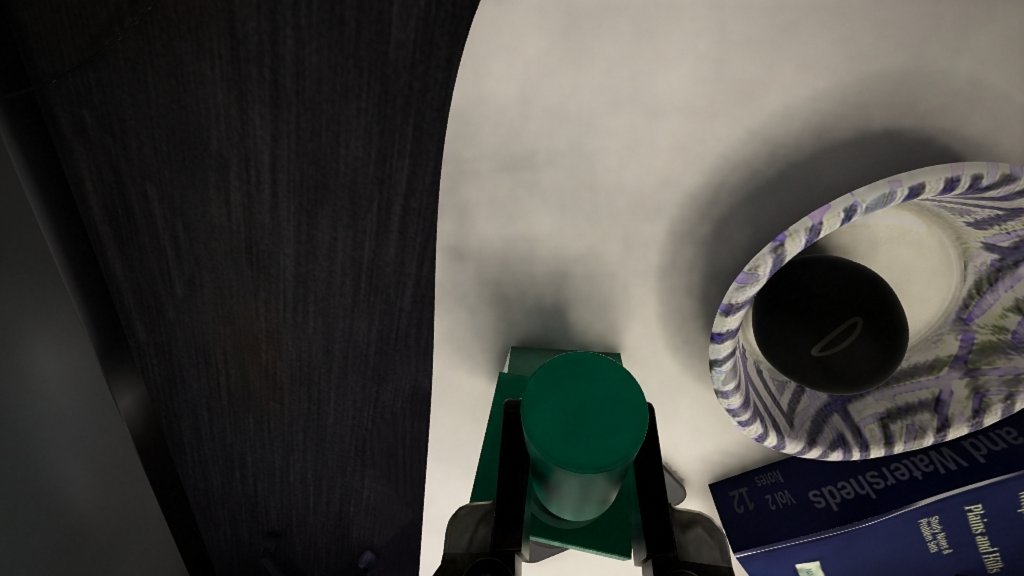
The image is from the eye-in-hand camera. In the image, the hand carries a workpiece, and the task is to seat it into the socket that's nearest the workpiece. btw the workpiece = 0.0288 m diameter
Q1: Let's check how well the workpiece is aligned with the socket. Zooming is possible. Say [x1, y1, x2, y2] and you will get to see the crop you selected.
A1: [410, 306, 680, 576]
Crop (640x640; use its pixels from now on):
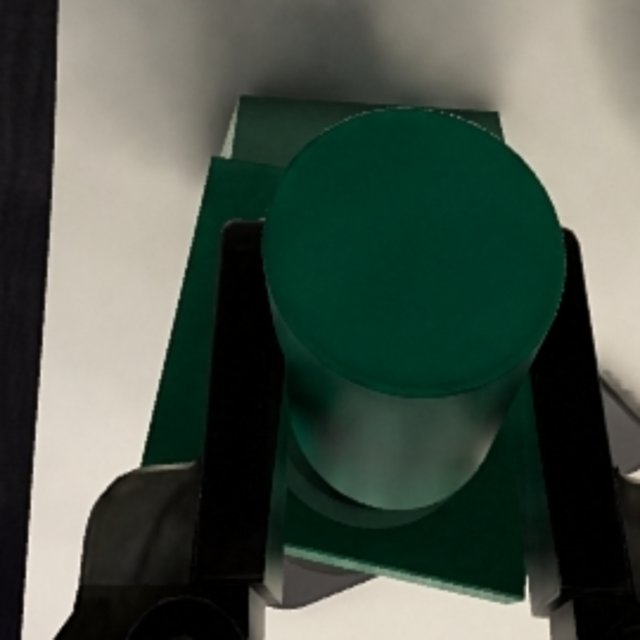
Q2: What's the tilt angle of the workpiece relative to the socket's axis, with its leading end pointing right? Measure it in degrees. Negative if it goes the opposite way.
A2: -1
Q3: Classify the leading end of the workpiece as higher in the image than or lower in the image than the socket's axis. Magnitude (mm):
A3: Lower, 5 mm
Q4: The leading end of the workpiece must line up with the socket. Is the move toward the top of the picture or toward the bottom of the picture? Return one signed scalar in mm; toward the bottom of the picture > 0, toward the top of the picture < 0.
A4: -5
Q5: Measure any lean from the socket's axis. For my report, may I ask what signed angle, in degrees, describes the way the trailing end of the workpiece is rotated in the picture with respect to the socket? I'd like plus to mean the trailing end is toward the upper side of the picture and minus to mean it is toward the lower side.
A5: +4°
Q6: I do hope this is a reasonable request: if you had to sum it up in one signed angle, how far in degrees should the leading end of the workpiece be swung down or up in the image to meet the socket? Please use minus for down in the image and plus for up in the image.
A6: +4°
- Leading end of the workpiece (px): (390, 395)
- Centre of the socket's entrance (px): (368, 399)
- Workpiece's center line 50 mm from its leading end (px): (407, 267)
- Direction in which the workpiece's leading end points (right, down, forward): [0.08, 0.60, 0.80]
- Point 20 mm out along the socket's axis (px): (369, 374)
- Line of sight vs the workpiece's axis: 14°
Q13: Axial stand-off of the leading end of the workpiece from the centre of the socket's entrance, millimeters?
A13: Unclear when looking along the axis: probably 23 to 43 mm. A side view would settle it.
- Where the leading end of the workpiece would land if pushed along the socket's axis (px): (385, 430)
